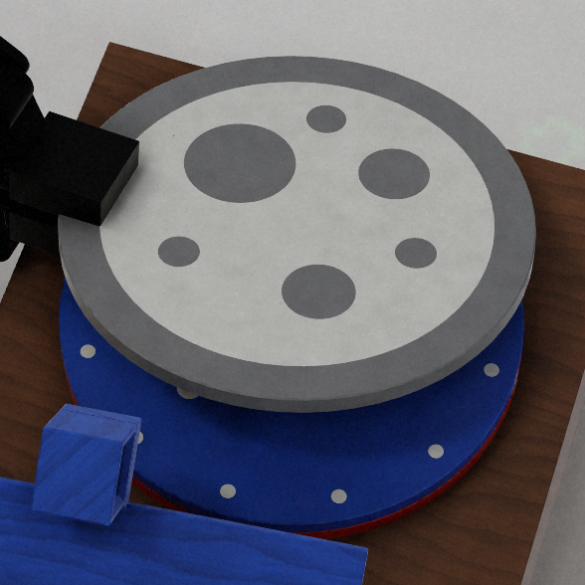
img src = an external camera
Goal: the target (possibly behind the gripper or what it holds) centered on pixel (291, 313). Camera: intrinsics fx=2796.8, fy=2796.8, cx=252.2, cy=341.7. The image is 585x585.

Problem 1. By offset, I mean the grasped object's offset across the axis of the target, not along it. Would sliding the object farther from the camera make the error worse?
Yes
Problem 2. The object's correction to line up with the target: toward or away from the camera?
Toward
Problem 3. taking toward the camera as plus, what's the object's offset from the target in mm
-8.0 mm
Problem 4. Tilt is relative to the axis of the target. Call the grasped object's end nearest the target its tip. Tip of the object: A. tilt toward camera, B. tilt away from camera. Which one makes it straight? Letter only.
B
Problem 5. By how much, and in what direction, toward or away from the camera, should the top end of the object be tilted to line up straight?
13° toward the camera
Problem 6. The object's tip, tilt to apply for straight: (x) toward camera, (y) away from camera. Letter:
y
